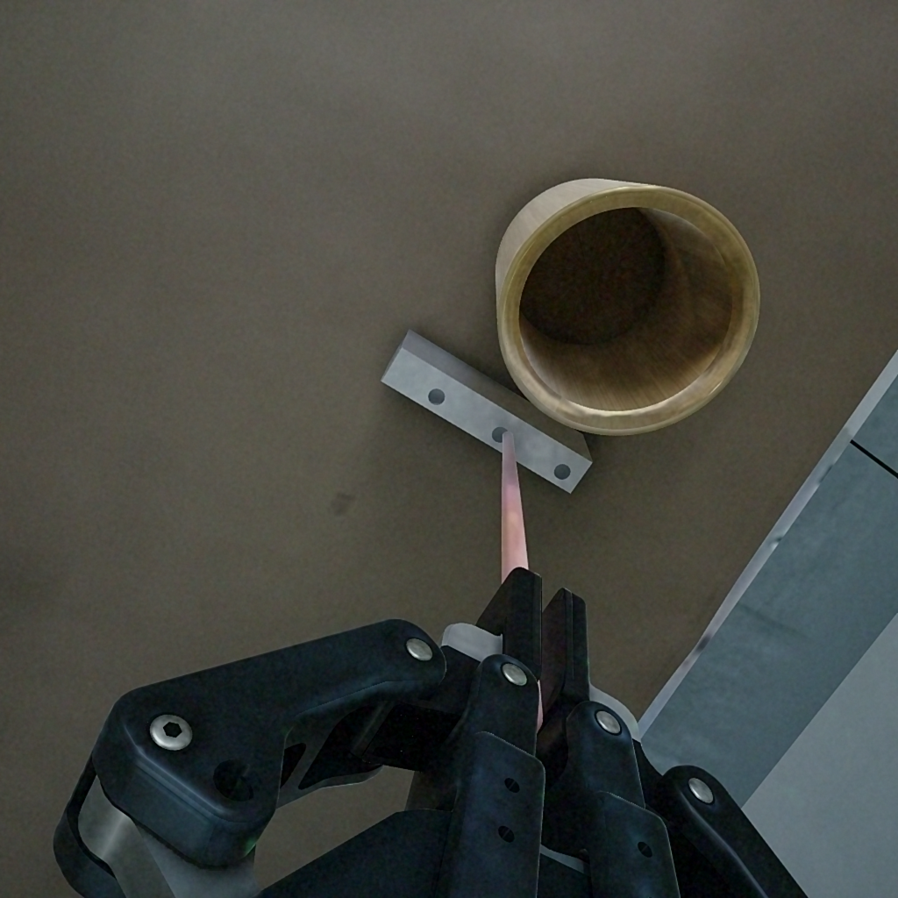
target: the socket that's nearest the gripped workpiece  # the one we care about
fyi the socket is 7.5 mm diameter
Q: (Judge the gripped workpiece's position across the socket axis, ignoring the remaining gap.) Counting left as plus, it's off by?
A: -3 mm

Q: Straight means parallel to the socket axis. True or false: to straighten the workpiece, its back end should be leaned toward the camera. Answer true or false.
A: false

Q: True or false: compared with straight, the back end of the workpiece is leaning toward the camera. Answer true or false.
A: true

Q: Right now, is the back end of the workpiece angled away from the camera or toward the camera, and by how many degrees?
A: Toward the camera, 4 degrees
